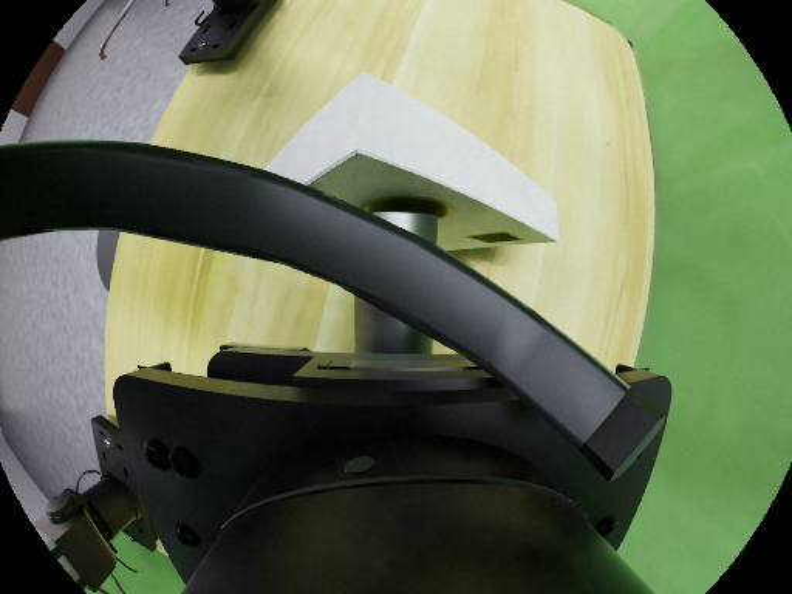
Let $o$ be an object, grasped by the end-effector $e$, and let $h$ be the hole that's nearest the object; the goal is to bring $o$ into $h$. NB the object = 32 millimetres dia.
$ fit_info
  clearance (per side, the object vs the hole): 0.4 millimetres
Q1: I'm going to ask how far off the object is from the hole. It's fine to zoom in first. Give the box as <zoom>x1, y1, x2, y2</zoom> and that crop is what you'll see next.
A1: <zoom>260, 170, 500, 410</zoom>
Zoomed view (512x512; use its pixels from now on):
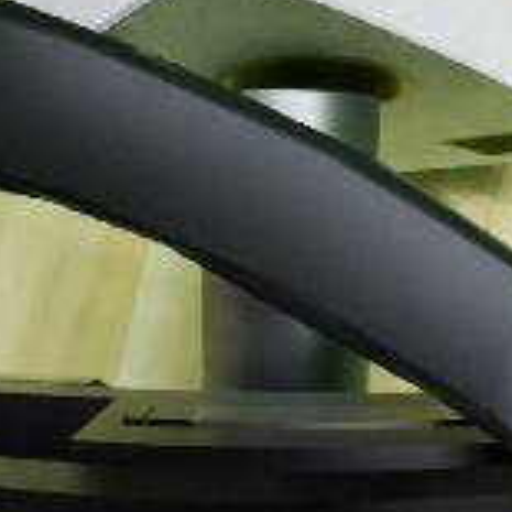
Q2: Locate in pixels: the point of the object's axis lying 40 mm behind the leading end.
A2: [286, 316]
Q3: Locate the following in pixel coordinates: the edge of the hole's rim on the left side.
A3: [227, 85]
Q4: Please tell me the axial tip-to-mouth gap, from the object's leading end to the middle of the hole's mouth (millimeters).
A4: 3.2 mm
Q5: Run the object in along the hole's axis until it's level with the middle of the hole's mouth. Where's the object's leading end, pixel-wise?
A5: [292, 82]
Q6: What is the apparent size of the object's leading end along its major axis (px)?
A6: 177 px
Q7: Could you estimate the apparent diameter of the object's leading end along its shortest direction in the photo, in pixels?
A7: 22 px
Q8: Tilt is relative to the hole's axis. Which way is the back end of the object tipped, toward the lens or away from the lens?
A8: Away from the lens
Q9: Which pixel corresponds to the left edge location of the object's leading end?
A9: [204, 97]
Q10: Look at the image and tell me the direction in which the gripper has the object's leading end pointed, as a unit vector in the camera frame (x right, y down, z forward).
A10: [0.03, -0.99, -0.15]
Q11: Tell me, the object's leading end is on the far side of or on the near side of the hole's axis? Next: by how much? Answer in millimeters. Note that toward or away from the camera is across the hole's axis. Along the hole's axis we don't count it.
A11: Hard to tell from this view: probably between 11.0 mm to the near side and 1.0 mm to the near side. I'd look again from closer, or from another side.
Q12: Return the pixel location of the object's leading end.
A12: [292, 98]
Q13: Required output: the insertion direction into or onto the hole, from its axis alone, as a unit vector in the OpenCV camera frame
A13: [0.02, -1.00, -0.02]
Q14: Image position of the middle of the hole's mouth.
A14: [315, 87]
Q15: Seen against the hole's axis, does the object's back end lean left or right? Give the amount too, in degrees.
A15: 0°
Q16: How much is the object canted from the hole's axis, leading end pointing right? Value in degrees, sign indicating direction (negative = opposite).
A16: 0
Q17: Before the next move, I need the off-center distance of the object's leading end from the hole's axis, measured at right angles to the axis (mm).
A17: 5.2 mm
